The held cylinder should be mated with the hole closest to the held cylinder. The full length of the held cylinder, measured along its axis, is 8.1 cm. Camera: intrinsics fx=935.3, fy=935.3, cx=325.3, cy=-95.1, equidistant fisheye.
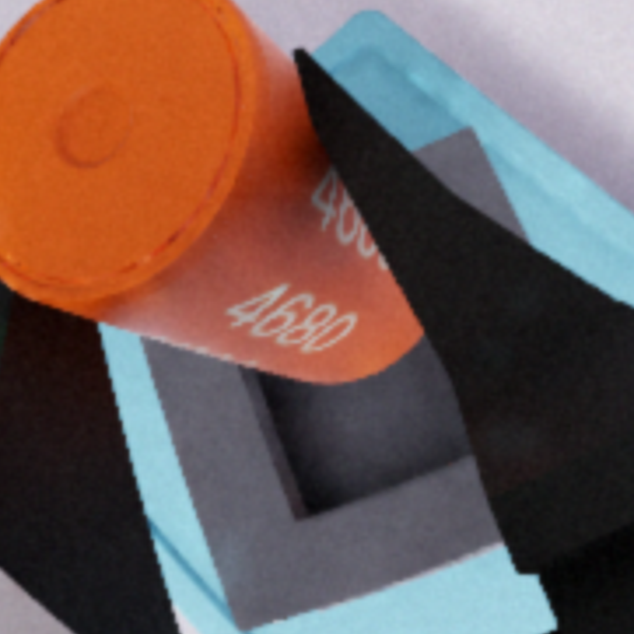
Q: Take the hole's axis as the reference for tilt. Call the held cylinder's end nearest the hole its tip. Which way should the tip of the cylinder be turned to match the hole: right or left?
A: Left
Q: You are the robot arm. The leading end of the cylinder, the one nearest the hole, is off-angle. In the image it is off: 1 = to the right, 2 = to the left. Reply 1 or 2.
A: 1
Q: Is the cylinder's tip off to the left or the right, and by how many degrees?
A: The right, 12°
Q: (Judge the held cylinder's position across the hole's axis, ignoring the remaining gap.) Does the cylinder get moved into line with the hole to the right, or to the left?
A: right
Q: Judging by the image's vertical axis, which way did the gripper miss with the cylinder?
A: Up
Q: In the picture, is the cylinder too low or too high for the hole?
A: It's too high in the picture.
